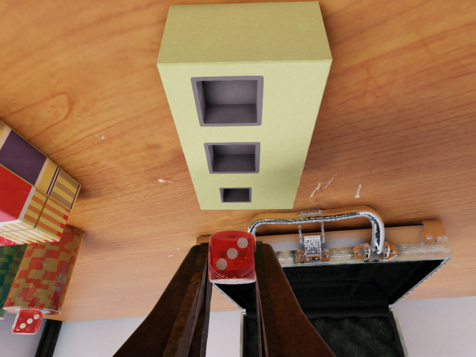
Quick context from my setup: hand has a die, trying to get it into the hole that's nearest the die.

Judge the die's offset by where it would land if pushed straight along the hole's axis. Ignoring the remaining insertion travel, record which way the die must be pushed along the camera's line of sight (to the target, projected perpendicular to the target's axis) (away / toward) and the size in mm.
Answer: Toward, 2 mm
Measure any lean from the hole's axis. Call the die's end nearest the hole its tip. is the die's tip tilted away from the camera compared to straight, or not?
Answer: no
